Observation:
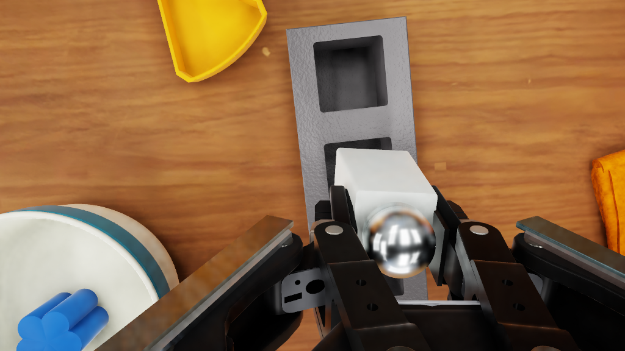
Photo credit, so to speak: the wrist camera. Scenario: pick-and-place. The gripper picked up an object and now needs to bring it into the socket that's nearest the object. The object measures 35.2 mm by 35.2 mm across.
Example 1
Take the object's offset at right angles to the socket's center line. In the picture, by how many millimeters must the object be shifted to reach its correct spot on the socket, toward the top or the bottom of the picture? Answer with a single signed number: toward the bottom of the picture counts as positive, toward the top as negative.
-2.8 mm
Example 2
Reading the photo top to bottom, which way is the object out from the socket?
Toward the bottom
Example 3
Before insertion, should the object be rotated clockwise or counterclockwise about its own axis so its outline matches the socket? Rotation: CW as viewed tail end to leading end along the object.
counterclockwise
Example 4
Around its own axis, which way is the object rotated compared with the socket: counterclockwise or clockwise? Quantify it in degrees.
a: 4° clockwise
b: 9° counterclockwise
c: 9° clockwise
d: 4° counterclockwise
c
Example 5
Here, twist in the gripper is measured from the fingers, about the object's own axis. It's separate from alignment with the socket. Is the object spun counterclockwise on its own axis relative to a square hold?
no
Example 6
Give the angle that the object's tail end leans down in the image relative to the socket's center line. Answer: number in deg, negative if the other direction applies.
7
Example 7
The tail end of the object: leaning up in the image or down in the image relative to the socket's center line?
down
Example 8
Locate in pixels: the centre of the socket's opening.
(360, 173)
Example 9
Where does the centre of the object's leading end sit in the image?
(369, 183)
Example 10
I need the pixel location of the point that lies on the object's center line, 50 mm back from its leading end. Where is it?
(388, 219)
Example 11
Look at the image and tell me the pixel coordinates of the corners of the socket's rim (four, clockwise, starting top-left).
(323, 144), (391, 136), (396, 202), (330, 210)
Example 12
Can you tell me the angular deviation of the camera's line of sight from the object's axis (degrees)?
18°
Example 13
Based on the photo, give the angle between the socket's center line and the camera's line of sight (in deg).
10°
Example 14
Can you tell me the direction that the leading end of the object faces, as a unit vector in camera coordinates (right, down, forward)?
[-0.01, -0.26, 0.97]
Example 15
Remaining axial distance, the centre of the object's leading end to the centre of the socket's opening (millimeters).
Hard to tell when looking along the axis: probably 1 to 25 mm. A side view would help.
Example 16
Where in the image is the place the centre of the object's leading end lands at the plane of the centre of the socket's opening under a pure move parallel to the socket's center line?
(364, 178)
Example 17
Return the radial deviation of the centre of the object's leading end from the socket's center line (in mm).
3.6 mm
